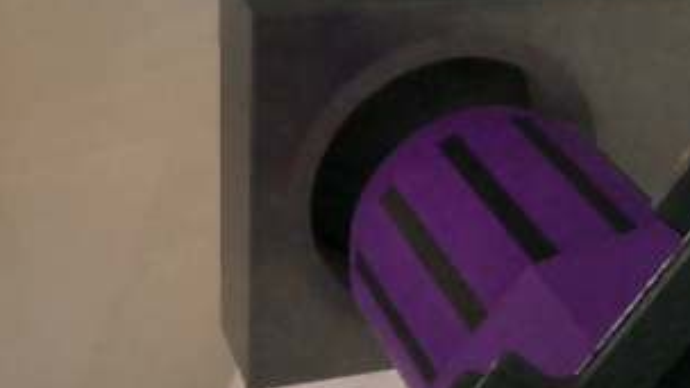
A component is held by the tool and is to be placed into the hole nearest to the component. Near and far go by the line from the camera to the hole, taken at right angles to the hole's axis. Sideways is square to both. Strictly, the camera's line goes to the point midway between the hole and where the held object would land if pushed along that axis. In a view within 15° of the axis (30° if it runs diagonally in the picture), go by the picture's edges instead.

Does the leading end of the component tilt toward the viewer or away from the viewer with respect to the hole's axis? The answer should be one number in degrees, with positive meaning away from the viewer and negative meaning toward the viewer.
-4

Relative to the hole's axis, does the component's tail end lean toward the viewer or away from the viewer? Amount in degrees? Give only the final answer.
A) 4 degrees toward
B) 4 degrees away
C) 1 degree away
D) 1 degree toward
B

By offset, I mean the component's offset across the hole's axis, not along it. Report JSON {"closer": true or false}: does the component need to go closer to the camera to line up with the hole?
{"closer": true}

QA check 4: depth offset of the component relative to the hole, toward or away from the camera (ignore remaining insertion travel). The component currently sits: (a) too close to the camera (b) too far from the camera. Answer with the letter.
b
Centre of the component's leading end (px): (465, 216)
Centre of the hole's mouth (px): (446, 191)
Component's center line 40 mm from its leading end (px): (568, 344)
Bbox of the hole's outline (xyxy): [309, 57, 575, 310]
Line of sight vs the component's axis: 42 degrees
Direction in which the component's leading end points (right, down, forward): [-0.35, -0.54, 0.77]
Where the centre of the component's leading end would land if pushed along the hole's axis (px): (457, 206)
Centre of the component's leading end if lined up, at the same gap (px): (454, 201)
